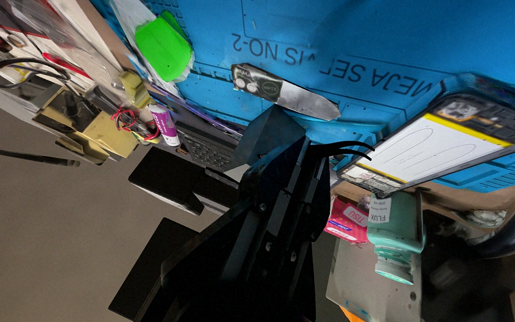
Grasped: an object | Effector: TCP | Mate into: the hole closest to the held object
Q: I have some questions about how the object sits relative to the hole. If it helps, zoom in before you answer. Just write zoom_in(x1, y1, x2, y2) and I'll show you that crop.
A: zoom_in(220, 120, 320, 220)
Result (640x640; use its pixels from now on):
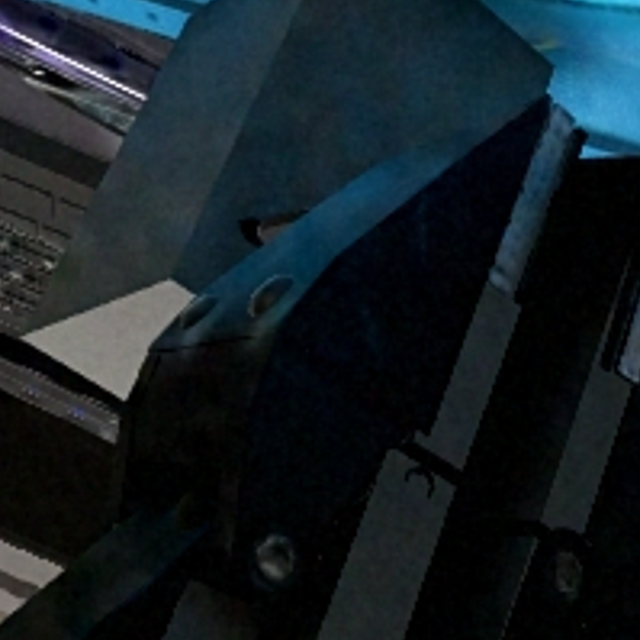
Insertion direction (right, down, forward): [-0.52, 0.19, 0.83]

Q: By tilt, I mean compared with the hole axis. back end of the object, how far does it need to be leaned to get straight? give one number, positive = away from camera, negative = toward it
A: +8°

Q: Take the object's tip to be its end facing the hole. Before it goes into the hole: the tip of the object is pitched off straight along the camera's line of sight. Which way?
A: Away from the lens
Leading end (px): (270, 240)
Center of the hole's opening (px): (270, 242)
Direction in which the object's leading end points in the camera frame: [-0.44, 0.03, 0.90]
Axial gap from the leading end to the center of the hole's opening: 2.8 mm
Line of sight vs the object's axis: 28°

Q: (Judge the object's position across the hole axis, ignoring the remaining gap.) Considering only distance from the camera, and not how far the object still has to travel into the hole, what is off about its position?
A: It is too close to the camera

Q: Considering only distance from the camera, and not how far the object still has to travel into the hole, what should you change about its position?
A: Move it farther from the camera
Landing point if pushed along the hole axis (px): (261, 244)

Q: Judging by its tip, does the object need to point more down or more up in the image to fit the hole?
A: down

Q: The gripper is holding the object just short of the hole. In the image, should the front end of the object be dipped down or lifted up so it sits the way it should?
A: down
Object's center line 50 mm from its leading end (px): (469, 218)
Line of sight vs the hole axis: 35°
